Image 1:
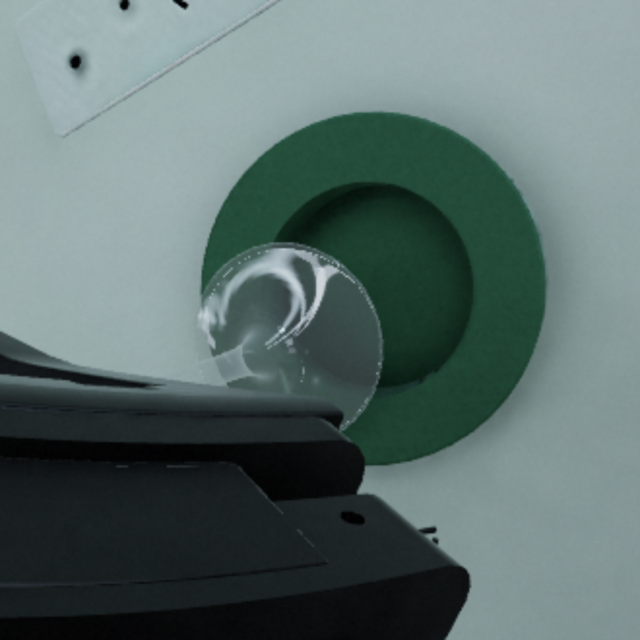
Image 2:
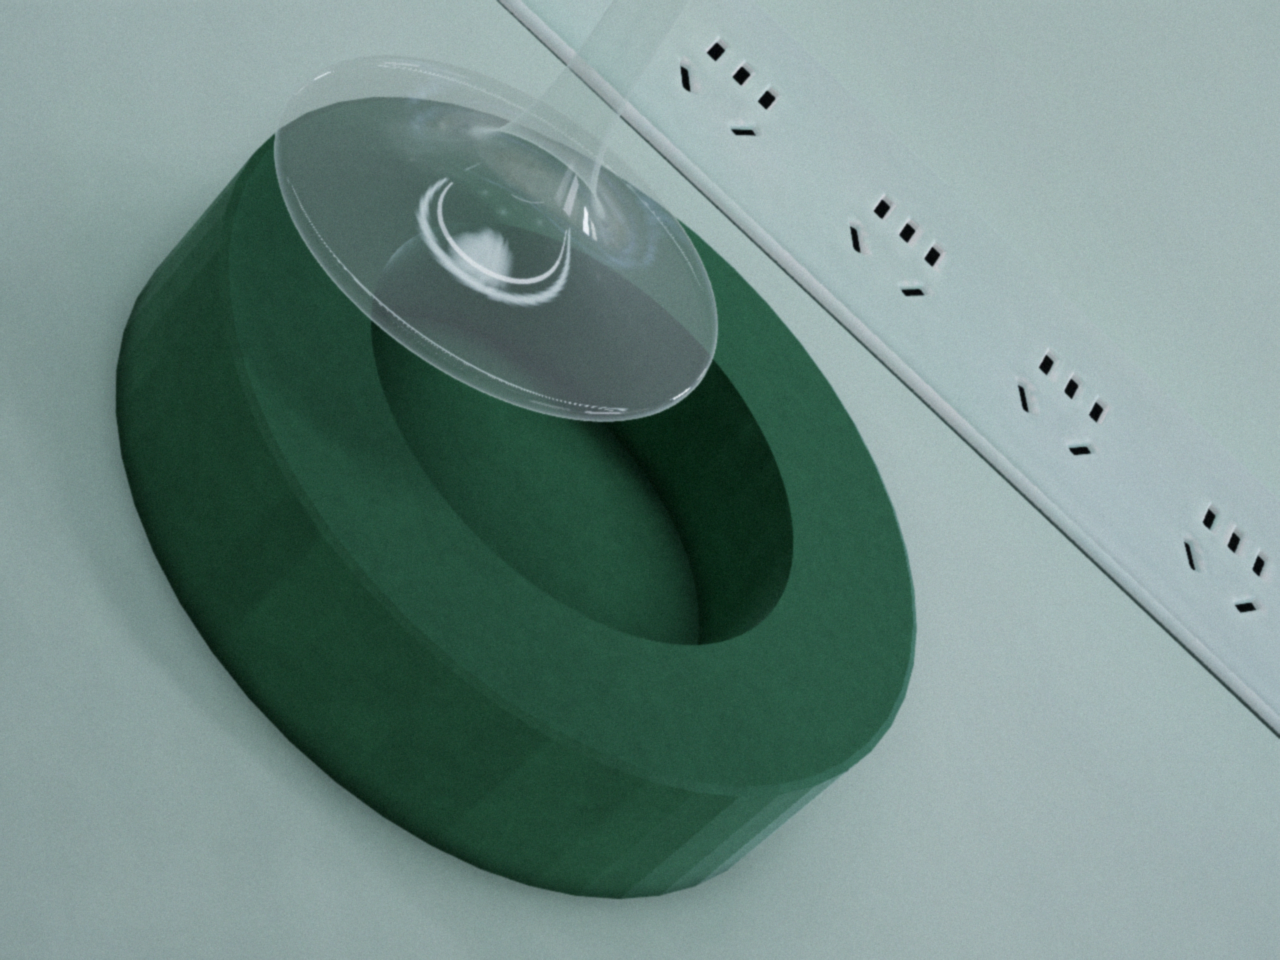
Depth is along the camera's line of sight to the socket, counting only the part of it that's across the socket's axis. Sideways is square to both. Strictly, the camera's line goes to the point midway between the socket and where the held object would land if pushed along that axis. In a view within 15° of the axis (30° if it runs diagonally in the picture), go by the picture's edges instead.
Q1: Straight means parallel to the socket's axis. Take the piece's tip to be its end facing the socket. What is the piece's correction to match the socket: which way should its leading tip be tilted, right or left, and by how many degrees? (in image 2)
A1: Left, 8 degrees
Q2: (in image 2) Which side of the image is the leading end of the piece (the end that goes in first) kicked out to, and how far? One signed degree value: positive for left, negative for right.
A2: -8°
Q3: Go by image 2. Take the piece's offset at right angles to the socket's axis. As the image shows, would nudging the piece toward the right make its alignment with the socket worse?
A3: No
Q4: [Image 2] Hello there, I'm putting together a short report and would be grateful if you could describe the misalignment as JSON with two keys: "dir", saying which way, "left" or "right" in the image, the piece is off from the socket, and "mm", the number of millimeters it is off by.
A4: {"dir": "left", "mm": 27.2}
